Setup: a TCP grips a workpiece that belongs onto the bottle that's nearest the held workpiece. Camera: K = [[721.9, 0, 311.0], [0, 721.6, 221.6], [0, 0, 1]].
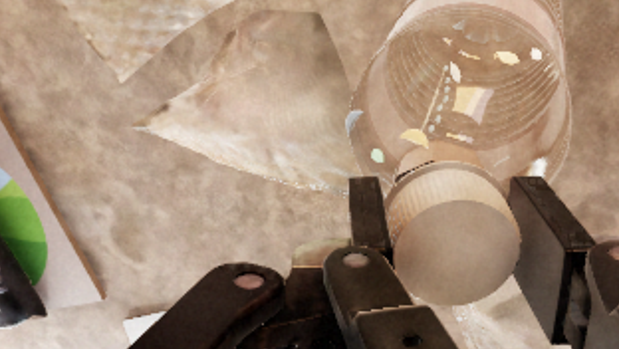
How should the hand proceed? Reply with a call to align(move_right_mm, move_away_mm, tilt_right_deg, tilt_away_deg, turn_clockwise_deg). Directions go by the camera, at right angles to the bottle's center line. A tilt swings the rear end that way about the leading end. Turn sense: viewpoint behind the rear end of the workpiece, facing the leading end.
align(-2.6, 0.8, -15, 5, 0)
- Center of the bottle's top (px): (436, 206)
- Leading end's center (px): (444, 220)
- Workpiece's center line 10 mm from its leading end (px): (451, 242)
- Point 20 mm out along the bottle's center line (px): (425, 250)
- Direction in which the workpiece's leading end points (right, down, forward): [0.00, -0.48, 0.88]
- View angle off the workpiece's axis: 30 deg
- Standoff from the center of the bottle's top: 7.0 mm
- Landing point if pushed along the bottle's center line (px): (447, 205)
